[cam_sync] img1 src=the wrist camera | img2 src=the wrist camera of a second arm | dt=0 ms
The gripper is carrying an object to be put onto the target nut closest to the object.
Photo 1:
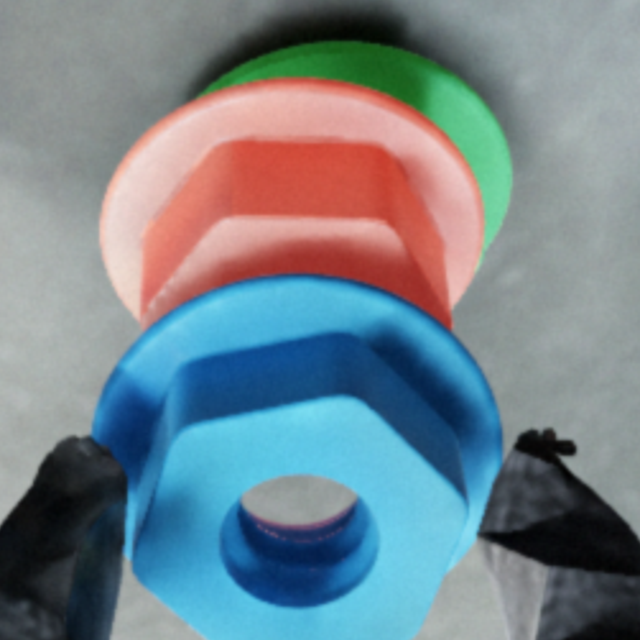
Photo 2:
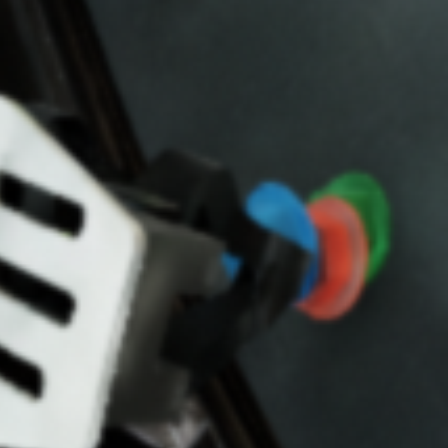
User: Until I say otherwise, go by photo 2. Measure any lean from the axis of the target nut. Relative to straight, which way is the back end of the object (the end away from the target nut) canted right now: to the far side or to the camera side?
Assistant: Far side

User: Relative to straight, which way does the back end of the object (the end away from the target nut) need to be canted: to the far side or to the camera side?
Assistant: Camera side

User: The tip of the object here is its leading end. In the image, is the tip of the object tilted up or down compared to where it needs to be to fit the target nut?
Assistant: up

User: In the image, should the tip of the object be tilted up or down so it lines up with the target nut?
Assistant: down

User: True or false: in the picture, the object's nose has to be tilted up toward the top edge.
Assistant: False

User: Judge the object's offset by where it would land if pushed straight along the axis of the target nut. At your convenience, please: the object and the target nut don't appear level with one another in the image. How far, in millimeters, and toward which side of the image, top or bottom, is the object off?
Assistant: Toward the top, 5 mm

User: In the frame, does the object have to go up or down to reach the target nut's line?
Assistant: It has to go down in the frame.

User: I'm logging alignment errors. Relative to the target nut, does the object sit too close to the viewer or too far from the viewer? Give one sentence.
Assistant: It sits too close to the viewer.

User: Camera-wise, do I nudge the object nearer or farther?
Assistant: farther
